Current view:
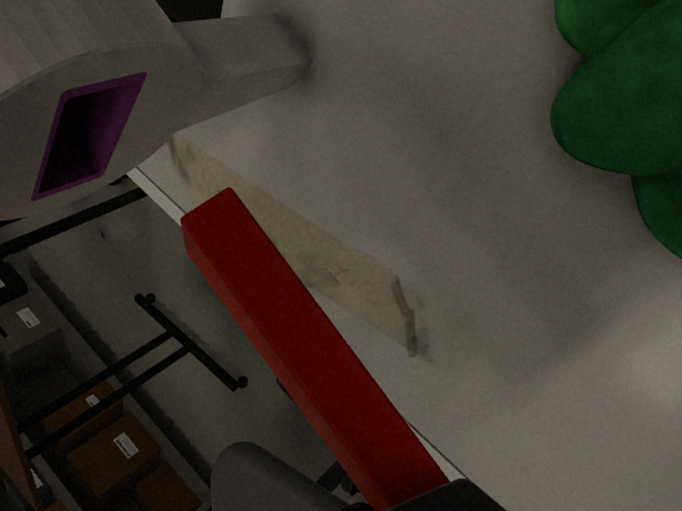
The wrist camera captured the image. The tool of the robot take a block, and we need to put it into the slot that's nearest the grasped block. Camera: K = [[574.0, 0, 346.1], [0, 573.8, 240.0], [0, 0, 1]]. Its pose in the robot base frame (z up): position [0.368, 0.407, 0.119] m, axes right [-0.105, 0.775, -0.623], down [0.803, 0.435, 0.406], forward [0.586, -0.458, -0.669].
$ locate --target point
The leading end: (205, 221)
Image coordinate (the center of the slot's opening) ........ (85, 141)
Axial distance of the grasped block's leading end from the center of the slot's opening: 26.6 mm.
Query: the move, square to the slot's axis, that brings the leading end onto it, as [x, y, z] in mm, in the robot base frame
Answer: [4.2, -2.8, 8.7]

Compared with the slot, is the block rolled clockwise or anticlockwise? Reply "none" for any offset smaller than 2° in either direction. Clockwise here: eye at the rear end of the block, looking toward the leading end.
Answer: Anticlockwise

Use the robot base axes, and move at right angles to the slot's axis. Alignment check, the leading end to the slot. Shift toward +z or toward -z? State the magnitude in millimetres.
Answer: +z, 8.7 mm

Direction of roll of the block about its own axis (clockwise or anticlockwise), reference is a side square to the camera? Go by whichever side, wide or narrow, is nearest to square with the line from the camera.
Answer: Clockwise

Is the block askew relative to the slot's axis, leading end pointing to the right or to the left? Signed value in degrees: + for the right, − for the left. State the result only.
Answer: -1

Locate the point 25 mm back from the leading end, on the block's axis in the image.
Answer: (279, 322)

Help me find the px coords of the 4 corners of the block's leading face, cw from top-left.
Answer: (177, 217), (230, 184), (226, 223), (184, 251)

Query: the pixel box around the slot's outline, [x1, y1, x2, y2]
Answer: [37, 81, 139, 194]

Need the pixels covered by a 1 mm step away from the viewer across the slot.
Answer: 2.3

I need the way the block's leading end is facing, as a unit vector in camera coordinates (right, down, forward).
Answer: [-0.60, -0.80, 0.04]

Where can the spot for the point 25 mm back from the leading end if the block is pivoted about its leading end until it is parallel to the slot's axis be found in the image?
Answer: (277, 323)

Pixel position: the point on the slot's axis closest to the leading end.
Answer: (161, 249)

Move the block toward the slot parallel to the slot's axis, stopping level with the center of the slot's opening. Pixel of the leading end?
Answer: (129, 114)
